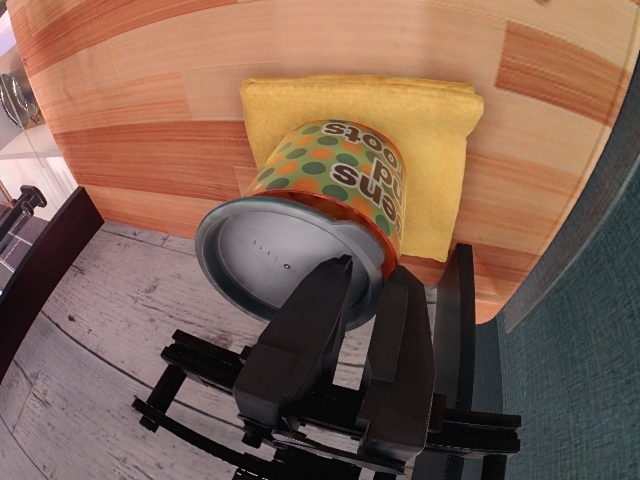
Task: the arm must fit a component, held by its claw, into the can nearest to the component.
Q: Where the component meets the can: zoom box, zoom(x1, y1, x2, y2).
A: zoom(140, 30, 490, 380)
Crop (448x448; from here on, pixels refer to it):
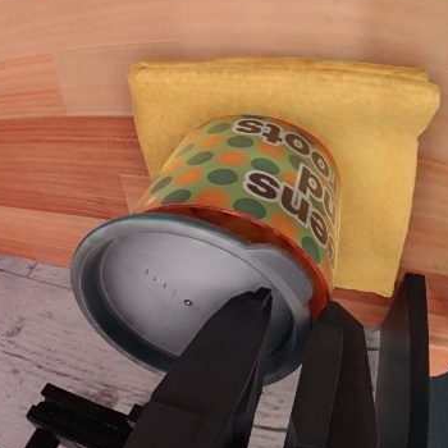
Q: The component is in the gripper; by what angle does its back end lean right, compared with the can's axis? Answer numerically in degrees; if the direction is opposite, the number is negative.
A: 0
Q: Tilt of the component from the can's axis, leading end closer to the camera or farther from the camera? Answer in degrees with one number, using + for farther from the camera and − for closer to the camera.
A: 5
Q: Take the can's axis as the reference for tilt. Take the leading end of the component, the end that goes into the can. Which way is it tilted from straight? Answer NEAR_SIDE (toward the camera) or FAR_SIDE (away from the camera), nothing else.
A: FAR_SIDE
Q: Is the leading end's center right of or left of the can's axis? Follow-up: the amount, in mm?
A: Left, 5.4 mm
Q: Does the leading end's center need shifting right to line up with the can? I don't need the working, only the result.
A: Yes
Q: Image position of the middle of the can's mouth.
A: (215, 296)
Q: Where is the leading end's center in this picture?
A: (190, 304)
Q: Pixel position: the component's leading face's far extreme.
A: (173, 354)
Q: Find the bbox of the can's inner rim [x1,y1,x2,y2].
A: [114, 208, 326, 354]
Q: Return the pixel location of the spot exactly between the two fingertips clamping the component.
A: (294, 327)
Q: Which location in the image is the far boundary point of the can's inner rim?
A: (194, 343)
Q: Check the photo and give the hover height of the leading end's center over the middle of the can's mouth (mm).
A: 5.7 mm
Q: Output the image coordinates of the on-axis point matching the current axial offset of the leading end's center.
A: (209, 312)
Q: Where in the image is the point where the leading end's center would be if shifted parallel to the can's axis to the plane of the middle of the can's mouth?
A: (197, 289)
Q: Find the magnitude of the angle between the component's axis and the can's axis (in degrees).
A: 5°
